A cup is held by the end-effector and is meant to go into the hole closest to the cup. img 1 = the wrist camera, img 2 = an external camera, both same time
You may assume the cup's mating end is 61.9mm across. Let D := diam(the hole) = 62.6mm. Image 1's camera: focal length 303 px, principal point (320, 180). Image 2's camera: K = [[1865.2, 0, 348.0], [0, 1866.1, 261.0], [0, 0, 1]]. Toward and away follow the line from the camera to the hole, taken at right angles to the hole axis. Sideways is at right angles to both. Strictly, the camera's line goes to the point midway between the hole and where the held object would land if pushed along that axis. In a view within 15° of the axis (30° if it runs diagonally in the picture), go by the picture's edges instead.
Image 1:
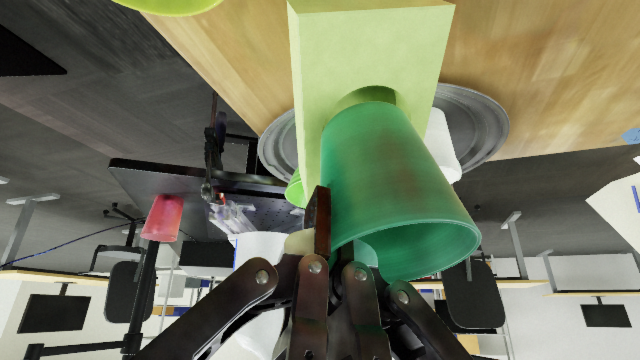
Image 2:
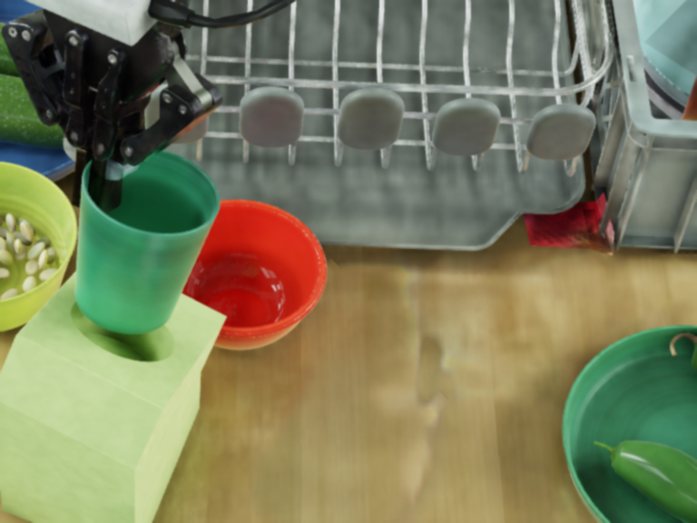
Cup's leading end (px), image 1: (364, 135)
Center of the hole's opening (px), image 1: (367, 130)
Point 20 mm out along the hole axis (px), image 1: (377, 146)
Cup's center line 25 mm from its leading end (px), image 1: (372, 165)
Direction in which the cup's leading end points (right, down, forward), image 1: [-0.11, -0.80, 0.59]
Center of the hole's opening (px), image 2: (123, 328)
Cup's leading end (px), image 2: (123, 302)
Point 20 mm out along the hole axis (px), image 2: (136, 299)
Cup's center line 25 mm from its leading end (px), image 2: (131, 269)
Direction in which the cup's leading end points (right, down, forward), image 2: [-0.26, 0.75, 0.62]
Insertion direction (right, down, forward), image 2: [-0.41, 0.82, 0.40]
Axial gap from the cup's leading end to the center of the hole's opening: 12.6 mm
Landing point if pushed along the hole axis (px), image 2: (115, 320)
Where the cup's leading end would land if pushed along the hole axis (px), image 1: (358, 125)

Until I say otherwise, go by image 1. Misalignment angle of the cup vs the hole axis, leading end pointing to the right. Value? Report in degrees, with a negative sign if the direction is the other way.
12

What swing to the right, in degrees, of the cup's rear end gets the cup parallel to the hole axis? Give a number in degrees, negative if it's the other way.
12

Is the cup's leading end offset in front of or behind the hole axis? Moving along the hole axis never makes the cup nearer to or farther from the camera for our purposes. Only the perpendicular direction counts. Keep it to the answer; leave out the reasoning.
In front

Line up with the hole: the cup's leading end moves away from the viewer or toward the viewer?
Away

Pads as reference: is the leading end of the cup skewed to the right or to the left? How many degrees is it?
9° left

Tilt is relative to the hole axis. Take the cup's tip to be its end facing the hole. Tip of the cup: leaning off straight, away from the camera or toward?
Toward

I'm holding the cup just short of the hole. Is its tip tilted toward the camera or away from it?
Toward the camera.

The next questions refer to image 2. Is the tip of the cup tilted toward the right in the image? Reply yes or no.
yes

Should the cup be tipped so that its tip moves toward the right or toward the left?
Its tip should move toward the left.
